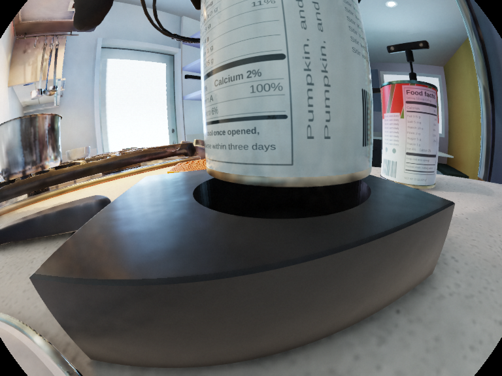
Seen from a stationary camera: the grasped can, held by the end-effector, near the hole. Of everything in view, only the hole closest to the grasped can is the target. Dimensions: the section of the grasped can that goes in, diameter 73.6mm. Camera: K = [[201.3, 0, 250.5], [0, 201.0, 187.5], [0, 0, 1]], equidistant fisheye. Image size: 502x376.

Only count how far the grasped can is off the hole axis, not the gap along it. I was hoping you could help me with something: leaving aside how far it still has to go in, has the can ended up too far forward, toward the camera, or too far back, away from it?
back
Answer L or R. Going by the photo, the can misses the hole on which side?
R
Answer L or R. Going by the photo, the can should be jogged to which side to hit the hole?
L
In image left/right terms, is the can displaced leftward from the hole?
No
